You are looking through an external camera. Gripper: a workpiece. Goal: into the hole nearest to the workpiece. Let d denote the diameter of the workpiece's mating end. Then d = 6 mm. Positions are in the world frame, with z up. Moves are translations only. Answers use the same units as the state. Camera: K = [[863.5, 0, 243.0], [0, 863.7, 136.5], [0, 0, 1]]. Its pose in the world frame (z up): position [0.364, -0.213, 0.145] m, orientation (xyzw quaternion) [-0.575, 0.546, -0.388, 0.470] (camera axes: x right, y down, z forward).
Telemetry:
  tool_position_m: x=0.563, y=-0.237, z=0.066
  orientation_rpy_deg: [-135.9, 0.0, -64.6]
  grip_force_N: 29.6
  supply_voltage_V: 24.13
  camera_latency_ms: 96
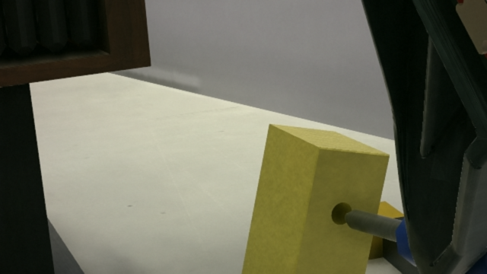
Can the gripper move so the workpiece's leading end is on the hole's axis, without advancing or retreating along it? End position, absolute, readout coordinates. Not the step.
x=0.563, y=-0.237, z=0.066
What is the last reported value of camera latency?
96 ms
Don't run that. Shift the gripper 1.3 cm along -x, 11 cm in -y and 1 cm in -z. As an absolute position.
x=0.550, y=-0.347, z=0.056
